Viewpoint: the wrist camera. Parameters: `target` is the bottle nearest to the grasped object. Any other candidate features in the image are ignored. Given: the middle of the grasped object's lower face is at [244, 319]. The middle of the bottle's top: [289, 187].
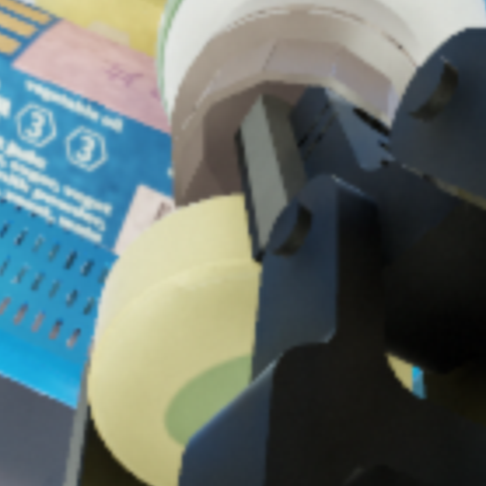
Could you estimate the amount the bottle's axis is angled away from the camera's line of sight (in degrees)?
29
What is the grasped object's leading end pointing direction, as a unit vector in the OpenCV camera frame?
[-0.06, -0.50, 0.86]
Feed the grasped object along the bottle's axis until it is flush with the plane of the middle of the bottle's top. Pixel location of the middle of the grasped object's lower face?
[257, 277]
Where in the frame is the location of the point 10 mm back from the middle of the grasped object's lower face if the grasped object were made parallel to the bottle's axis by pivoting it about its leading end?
[231, 365]
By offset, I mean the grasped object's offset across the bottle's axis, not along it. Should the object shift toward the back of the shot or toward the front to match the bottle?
Toward the front
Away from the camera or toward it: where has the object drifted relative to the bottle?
Away from it
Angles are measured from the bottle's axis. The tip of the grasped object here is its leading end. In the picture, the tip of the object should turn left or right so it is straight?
right
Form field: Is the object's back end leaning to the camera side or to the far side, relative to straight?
The back end leans 4° to the camera side.
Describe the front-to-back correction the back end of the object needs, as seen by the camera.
Leaning away from the camera
